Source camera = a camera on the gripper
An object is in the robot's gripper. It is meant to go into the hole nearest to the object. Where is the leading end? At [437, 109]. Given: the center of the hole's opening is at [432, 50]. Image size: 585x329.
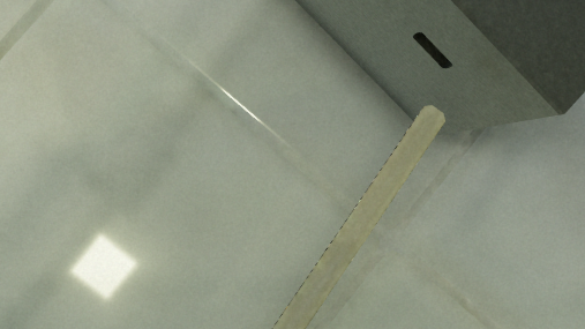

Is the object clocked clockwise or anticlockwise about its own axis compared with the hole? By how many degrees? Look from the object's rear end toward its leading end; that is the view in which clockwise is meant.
anticlockwise, 8 degrees

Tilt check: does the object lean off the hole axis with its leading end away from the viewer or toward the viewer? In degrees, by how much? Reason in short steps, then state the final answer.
If it were straight, the object would be seen about 73° from end-on
It's seen about 72° from end-on
Its rear end leans 73 - 72 = 1° toward the viewer, so its leading end points away from the viewer
Answer: away, 1 degree

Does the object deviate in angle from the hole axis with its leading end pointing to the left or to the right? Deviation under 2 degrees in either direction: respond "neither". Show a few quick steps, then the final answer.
Leading end at [437, 109]
50 mm back along its center line: [302, 307]
If it were straight, that would be at [273, 284]
The difference has a component of 36.1 px to the right
At about 4.94 px/mm, that's 36.1 / 4.94 = 7.3 mm
Its rear end leans asin(7.3 / 50) = 8° that way, so its leading end points to the left
Answer: left

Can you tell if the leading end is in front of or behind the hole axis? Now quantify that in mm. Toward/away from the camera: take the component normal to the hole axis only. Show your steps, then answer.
Leading end at [437, 109], hole at [432, 50]
Gap along the axis ≈ 9.1 mm
Pushed straight in, it lands at [465, 79]
Its miss has a component of 1.6 px toward the viewer
Scale that way ≈ 1.68 px/mm
Offset = 1.6 / 1.68 = 1.0 mm
Answer: in front, 1.0 mm

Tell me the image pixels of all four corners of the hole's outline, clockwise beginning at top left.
[411, 36], [420, 30], [453, 65], [443, 69]

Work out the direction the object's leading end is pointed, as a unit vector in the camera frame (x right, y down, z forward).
[0.57, -0.81, 0.14]
